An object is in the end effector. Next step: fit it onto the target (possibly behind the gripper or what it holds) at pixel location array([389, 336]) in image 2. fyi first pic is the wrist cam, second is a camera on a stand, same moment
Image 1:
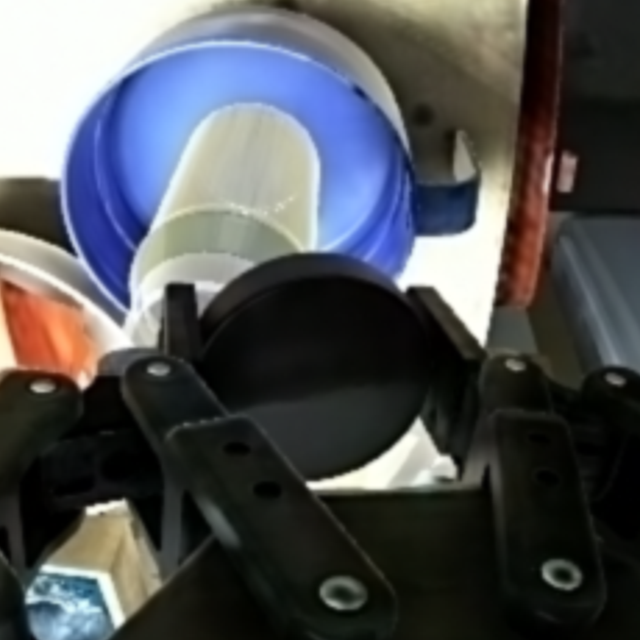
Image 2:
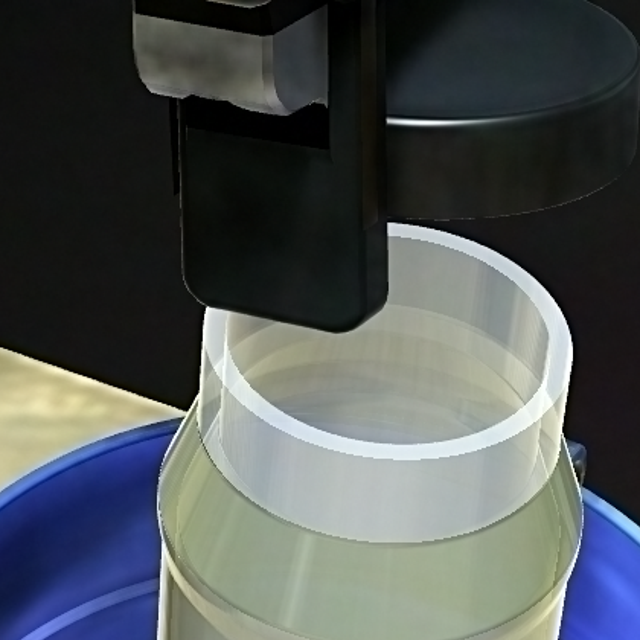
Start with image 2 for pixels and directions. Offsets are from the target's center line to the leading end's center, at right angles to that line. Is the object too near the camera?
No

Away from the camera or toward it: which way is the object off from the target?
away

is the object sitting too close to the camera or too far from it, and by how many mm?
too far from the camera, 25 mm

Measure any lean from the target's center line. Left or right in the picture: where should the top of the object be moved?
Right

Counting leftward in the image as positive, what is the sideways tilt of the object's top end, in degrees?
3.2°

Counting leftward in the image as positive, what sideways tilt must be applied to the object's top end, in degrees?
-3.2°

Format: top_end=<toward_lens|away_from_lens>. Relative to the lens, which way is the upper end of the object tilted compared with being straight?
top_end=away_from_lens
